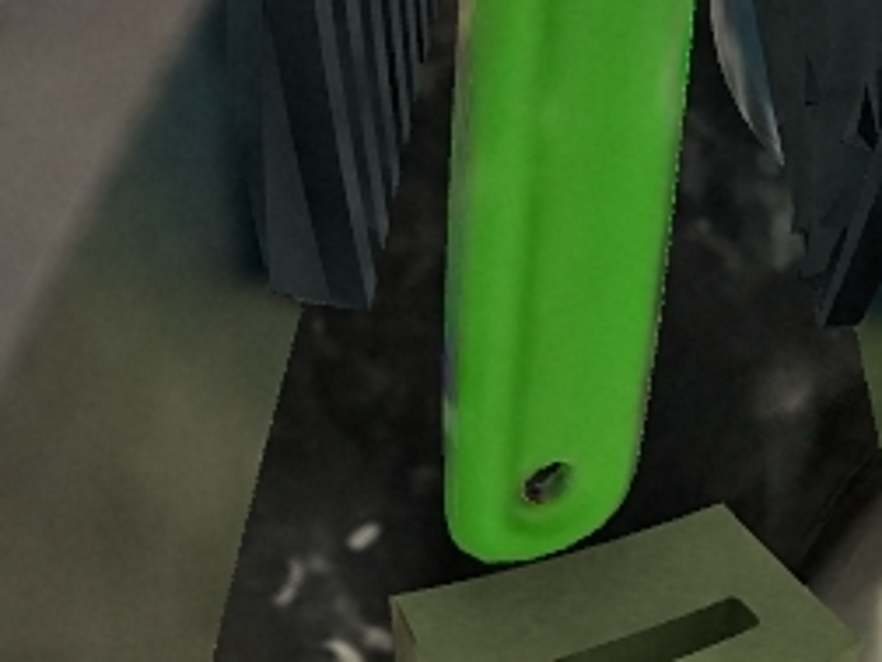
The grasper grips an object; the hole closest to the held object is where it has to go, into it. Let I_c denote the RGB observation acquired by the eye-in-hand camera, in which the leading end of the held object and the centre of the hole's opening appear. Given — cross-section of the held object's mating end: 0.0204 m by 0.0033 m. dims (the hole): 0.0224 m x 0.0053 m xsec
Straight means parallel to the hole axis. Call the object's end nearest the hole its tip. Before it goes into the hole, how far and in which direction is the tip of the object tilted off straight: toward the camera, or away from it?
3° toward the camera
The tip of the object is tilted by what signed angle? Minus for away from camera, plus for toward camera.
+3°
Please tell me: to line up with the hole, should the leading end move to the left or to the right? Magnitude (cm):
1.3 cm right
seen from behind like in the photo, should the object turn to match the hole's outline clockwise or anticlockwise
clockwise
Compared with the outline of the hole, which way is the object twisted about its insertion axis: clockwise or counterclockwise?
It's twisted counterclockwise.
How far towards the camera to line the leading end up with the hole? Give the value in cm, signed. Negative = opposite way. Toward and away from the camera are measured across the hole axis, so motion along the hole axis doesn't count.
+0.3
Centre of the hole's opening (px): (659, 645)
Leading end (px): (539, 547)
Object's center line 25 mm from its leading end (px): (554, 369)
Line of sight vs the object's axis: 43°
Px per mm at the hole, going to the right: 9.8
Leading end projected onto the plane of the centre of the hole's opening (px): (534, 611)
